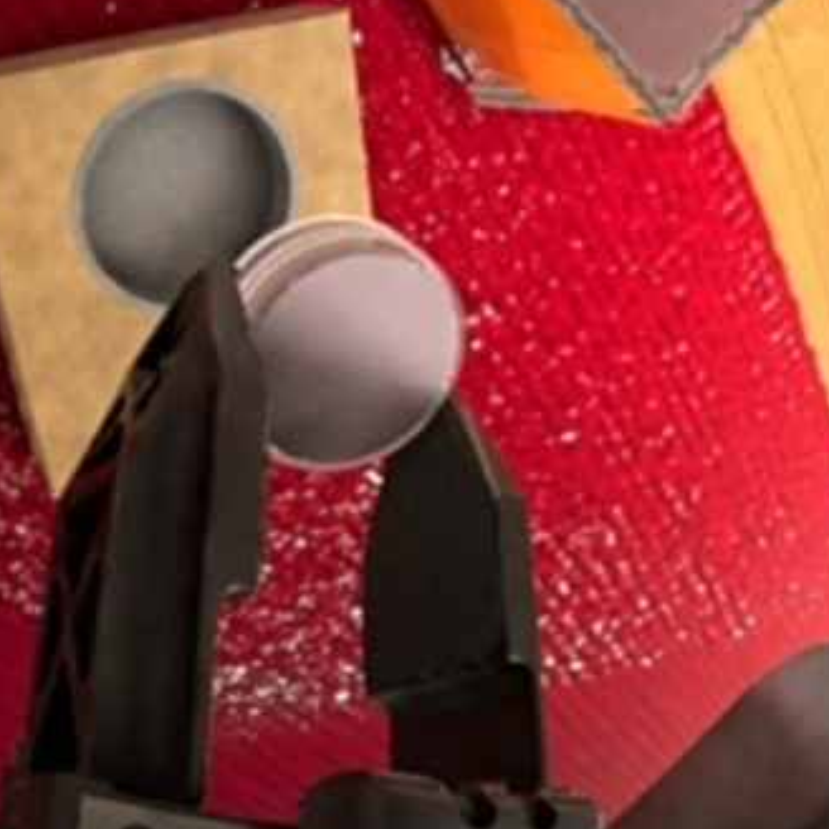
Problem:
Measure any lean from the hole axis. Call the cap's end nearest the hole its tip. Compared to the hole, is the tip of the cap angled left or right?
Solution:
Right.

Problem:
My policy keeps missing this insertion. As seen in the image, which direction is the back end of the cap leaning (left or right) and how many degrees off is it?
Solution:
Left, 4 degrees

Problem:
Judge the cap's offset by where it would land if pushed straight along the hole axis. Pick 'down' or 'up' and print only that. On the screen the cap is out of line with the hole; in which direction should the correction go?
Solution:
up

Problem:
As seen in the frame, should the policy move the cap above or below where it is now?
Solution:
Above

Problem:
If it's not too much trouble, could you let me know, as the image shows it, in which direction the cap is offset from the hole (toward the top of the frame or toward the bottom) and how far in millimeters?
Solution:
Toward the bottom of the frame, 13.5 mm

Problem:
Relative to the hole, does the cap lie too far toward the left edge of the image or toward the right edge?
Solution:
It lies too far toward the right edge.

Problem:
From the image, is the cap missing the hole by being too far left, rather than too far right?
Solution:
No

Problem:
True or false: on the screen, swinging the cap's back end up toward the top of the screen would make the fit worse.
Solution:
False

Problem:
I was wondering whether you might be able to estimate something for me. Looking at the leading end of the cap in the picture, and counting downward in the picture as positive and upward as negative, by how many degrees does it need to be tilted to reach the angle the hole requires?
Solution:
+4°

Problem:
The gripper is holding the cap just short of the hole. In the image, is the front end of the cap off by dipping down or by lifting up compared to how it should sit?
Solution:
up
